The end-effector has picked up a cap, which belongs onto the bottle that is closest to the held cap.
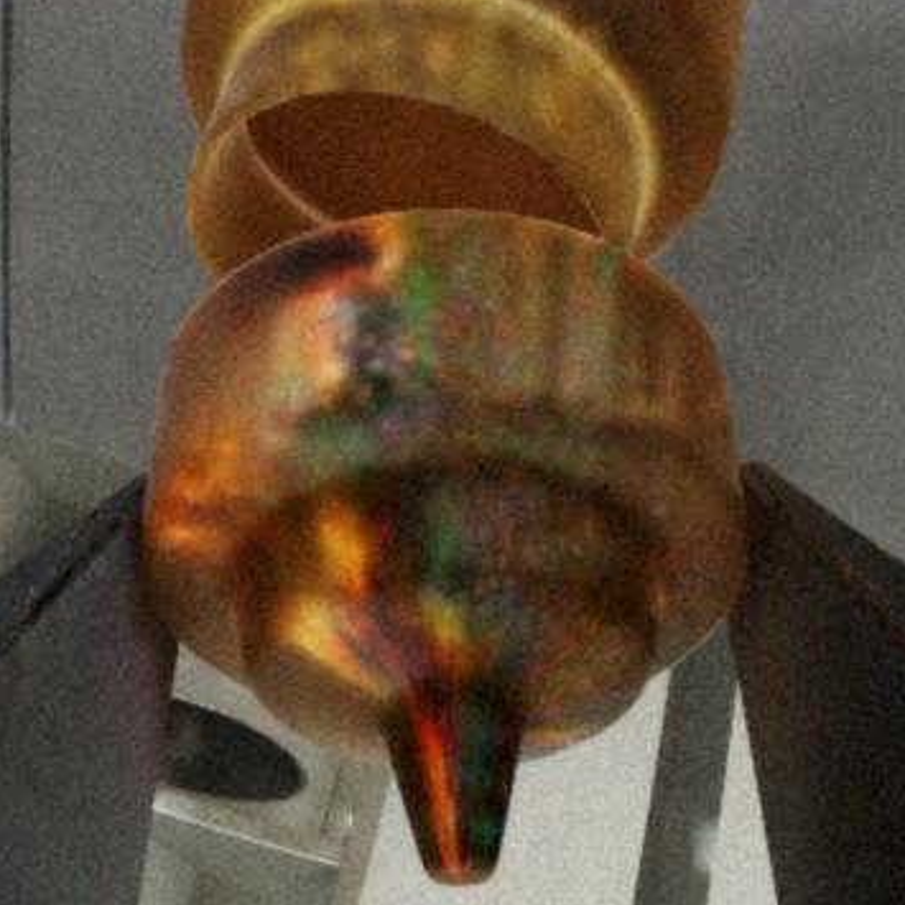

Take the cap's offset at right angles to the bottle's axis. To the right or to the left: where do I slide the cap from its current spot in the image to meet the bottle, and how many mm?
To the left, 9.3 mm
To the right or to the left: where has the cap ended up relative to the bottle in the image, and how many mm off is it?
To the right, 9.3 mm
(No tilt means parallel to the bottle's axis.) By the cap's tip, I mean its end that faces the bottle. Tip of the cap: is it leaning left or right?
Left.
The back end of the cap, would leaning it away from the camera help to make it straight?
Yes
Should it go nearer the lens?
No
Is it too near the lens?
Yes
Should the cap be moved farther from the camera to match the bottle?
Yes
